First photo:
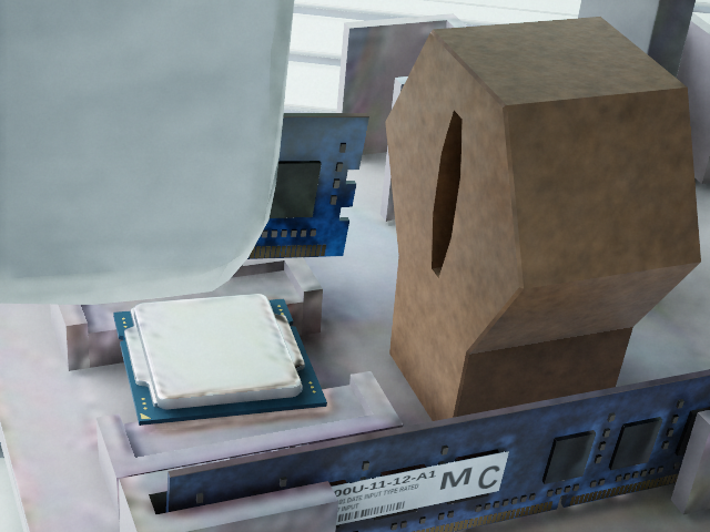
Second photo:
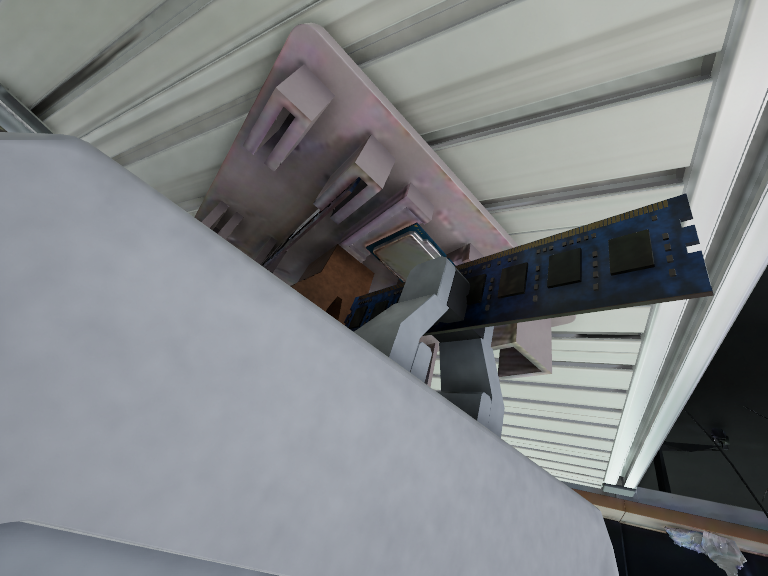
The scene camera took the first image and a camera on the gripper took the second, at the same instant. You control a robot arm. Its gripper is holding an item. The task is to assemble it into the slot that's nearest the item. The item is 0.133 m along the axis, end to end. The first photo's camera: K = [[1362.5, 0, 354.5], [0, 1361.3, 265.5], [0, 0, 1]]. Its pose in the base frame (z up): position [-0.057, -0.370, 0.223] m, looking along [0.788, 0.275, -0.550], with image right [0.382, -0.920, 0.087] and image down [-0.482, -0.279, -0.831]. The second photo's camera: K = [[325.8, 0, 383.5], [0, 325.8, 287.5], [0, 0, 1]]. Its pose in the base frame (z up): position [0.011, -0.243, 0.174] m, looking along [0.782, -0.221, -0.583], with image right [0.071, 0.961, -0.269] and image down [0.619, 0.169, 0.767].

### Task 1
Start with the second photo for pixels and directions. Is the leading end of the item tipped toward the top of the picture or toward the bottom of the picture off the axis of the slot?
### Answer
up
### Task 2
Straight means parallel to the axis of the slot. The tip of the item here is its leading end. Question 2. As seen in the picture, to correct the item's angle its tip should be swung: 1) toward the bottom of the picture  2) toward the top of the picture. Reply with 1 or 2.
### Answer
1
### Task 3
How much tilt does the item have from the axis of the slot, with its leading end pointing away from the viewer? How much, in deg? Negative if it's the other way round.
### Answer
2
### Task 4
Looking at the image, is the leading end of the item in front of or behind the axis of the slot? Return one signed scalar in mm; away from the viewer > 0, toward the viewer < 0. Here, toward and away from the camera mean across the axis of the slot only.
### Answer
-3.8
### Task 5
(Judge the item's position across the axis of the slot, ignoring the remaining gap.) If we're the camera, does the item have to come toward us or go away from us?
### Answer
away from us
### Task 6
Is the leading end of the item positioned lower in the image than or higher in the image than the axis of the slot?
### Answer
lower
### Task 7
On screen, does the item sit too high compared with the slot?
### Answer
No
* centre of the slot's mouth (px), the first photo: (446, 197)
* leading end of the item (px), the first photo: (354, 186)
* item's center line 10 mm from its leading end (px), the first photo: (303, 187)
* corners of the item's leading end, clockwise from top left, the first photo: (366, 114), (369, 117), (343, 255), (341, 251)
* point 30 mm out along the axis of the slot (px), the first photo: (299, 215)
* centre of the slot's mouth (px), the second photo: (328, 322)
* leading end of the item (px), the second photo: (345, 321)
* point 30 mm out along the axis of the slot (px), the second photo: (360, 308)
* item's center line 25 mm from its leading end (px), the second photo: (377, 314)
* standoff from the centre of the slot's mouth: 19.5 mm
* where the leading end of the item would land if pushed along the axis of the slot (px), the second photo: (325, 329)
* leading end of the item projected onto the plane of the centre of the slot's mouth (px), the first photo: (449, 175)
